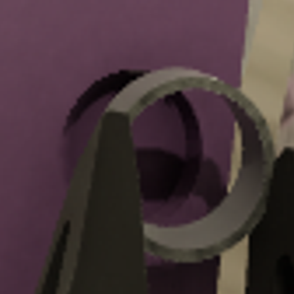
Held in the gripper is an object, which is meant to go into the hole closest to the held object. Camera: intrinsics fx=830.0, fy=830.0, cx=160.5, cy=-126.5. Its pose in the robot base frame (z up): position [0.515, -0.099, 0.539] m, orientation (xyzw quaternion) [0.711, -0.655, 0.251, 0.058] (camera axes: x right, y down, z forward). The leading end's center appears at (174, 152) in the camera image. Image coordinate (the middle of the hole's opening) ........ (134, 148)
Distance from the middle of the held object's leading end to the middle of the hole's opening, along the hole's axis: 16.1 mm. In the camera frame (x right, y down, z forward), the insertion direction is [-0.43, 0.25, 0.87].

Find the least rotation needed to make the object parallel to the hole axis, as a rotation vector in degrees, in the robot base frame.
[11, 10, 0]
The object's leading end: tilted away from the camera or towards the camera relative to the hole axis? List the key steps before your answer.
Leading end at (174, 152)
10 mm back along its center line: (191, 166)
If it were straight, that would be at (202, 155)
The difference has a component of 10.0 px towards the camera
At about 5.73 px/mm, that's 10.0 / 5.73 = 1.7 mm
Its tail end leans asin(1.7 / 10) = 10° that way, so its leading end points away from the camera
So: away
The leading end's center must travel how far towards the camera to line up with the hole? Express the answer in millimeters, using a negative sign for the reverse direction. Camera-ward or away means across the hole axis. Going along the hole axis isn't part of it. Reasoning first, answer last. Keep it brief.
Leading end at (174, 152), hole at (134, 148)
Gap along the axis ≈ 16.1 mm
Pushed straight in, it lands at (134, 148)
Its miss has a component of 0.5 px away from the camera
Scale that way ≈ 5.02 px/mm
Offset = 0.5 / 5.02 = 0.1 mm
So: 0.1
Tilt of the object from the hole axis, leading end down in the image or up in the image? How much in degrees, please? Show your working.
Leading end at (174, 152)
10 mm back along its center line: (191, 166)
If it were straight, that would be at (202, 155)
The difference has a component of 12.5 px down in the image
At about 6.85 px/mm, that's 12.5 / 6.85 = 1.8 mm
Its tail end leans asin(1.8 / 10) = 10° that way, so its leading end points up in the image
So: up, 10°
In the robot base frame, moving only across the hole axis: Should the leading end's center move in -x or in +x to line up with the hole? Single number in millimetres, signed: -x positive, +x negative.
0.0
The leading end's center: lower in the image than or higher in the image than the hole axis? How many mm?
0.0 mm
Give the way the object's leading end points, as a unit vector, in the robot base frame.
[0.17, -0.19, -0.97]
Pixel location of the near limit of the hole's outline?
(61, 141)
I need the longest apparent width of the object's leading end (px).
172 px
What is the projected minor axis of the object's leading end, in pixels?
157 px
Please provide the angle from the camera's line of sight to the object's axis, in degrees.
19°
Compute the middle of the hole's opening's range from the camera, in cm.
15.9 cm
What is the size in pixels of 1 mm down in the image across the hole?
5.8
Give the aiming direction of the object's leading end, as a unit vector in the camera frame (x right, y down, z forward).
[-0.24, 0.10, 0.96]
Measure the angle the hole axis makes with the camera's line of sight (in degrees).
24°
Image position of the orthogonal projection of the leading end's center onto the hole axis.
(173, 152)
